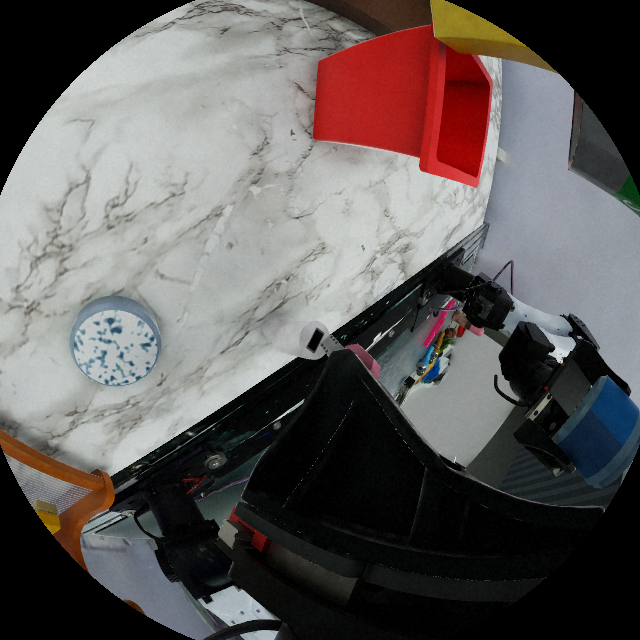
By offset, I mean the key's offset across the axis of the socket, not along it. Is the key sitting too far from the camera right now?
No
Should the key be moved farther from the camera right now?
Yes
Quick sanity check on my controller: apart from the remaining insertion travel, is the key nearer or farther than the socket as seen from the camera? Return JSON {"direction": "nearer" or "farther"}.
{"direction": "nearer"}
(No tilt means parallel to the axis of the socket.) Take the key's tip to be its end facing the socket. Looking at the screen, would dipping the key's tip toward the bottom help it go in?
Yes
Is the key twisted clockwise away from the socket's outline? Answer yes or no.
Yes
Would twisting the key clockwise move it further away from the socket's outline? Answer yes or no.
Yes
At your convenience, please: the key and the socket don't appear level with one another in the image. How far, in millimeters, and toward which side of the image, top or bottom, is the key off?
Toward the top, 1 mm
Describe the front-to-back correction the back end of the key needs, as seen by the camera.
Leaning away from the camera
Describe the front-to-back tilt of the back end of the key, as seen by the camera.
Leaning toward the camera
